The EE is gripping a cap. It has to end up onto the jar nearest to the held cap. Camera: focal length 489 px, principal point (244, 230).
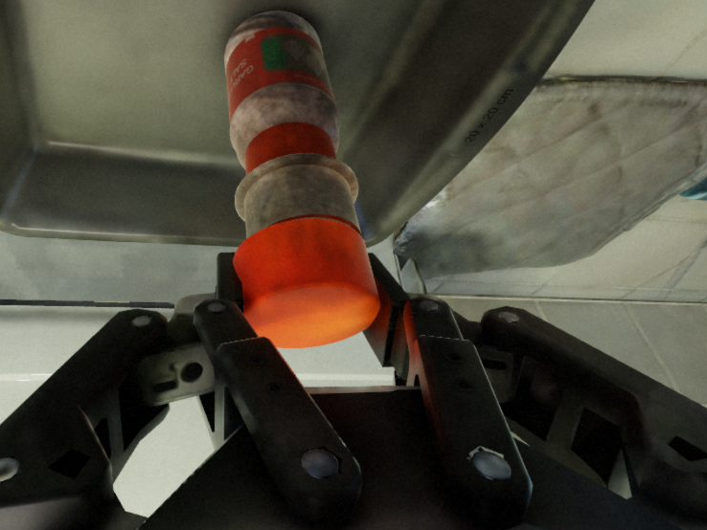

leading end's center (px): (298, 258)
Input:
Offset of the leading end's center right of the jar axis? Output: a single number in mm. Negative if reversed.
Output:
-2.6
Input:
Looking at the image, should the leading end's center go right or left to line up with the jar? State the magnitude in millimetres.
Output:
2.6 mm right
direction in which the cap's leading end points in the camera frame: [-0.07, -0.80, 0.59]
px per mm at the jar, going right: 3.0
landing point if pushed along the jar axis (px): (296, 246)
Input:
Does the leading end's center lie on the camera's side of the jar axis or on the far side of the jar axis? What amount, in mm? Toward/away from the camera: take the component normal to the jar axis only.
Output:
2.4 mm to the camera's side
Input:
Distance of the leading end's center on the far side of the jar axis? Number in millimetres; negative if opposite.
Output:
-2.4
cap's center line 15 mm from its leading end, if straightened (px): (305, 298)
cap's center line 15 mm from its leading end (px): (305, 298)
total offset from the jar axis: 3.5 mm
